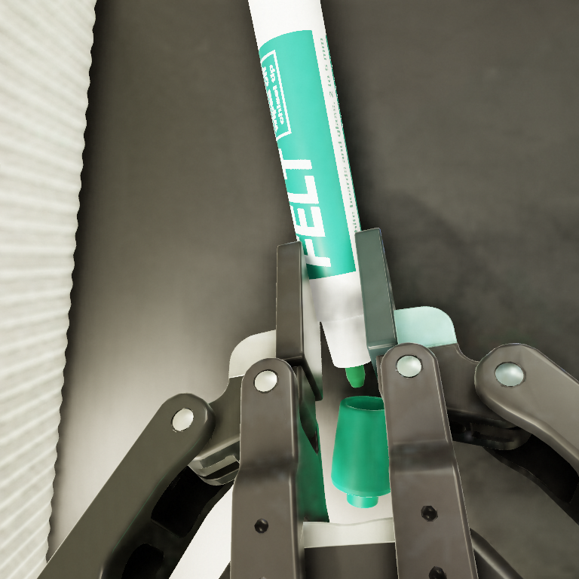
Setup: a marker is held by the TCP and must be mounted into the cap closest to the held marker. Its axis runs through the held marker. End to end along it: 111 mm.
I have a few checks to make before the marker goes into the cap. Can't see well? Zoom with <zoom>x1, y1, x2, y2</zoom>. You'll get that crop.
<zoom>220, 190, 450, 420</zoom>
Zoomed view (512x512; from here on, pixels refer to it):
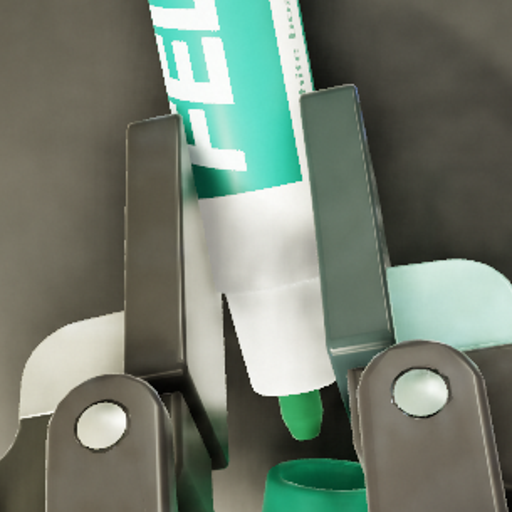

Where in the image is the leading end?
(306,437)

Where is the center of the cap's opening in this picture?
(330,474)

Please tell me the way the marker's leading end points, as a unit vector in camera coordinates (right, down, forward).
[0.20, 0.98, 0.09]

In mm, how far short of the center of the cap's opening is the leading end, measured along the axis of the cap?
5 mm

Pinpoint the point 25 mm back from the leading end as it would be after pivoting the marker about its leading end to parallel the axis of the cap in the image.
(317,240)

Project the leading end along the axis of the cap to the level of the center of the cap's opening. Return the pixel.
(304,477)

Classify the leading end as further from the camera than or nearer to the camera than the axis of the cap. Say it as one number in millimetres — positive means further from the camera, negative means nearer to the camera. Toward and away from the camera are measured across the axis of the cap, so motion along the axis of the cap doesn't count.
-2

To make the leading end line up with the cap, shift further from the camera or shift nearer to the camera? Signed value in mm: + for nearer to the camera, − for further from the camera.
-2

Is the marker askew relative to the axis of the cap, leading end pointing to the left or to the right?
right

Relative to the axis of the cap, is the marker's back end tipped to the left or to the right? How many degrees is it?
14 deg left

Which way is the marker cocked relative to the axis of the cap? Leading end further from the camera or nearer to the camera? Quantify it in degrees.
3 deg further

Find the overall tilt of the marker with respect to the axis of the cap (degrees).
14

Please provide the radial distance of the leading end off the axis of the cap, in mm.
4
